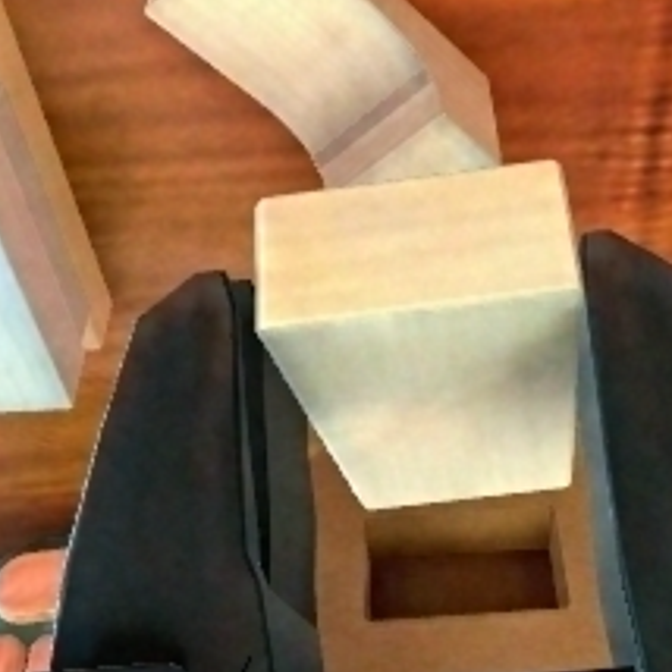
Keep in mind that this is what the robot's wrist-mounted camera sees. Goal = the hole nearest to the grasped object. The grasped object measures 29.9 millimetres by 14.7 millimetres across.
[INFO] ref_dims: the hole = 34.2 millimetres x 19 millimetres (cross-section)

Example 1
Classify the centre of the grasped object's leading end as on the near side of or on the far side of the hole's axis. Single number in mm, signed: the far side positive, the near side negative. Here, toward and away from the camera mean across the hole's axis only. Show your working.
Leading end at (462, 450), hole at (463, 561)
Gap along the axis ≈ 33.6 mm
Pushed straight in, it lands at (462, 561)
Its miss has a component of 0.5 px to the near side
Scale that way ≈ 5.41 px/mm
Offset = 0.5 / 5.41 = 0.1 mm
So: -0.1
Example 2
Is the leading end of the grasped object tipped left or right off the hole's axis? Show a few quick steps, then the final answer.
Leading end at (462, 450)
50 mm back along its center line: (424, 295)
If it were straight, that would be at (460, 193)
The difference has a component of 35.1 px left
At about 9.44 px/mm, that's 35.1 / 9.44 = 3.7 mm
Its rear end leans asin(3.7 / 50) = 4° that way, so its leading end points right
So: Right
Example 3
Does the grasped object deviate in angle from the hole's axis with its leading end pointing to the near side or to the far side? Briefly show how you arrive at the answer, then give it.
If it were straight, the grasped object would be seen about 34° from end-on
It's seen about 19° from end-on
Its rear end leans 34 - 19 = 15° to the near side, so its leading end points to the far side
So: Far side
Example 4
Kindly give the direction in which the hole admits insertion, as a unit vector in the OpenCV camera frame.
[0.03, 0.70, 0.71]
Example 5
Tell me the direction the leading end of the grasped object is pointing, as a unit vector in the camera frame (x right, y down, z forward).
[0.11, 0.48, 0.87]
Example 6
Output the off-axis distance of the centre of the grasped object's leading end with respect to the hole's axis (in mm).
0.1
